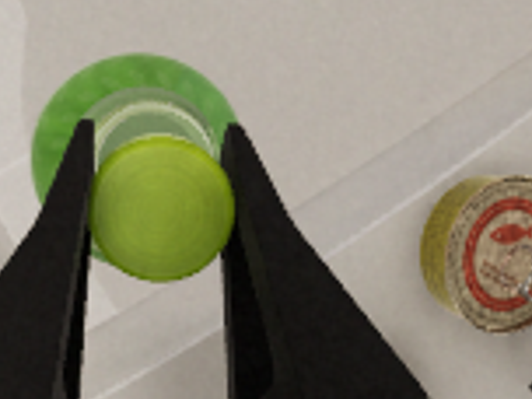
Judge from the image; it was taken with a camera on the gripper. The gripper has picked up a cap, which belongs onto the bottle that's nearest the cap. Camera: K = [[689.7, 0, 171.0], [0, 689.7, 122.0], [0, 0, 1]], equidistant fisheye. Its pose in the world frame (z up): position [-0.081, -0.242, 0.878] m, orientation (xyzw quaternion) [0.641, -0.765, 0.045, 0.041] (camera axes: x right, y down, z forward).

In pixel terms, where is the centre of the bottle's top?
(155, 169)
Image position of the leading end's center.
(159, 204)
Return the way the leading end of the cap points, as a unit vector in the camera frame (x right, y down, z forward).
[-0.06, -0.01, 1.00]
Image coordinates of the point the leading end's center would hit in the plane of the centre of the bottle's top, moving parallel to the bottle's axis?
(157, 202)
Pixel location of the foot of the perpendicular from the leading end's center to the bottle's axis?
(157, 170)
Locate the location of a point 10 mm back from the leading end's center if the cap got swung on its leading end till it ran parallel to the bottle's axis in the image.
(164, 209)
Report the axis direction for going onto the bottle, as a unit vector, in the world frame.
[0.00, 0.00, -1.00]
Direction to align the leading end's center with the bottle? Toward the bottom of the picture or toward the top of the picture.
up
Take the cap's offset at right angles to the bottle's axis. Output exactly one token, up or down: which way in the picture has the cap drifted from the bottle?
down
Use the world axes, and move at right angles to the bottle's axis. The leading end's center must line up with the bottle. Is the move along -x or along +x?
+x
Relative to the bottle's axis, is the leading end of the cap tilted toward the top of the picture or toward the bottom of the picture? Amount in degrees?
1 degree up
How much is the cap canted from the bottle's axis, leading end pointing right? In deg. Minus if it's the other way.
+3
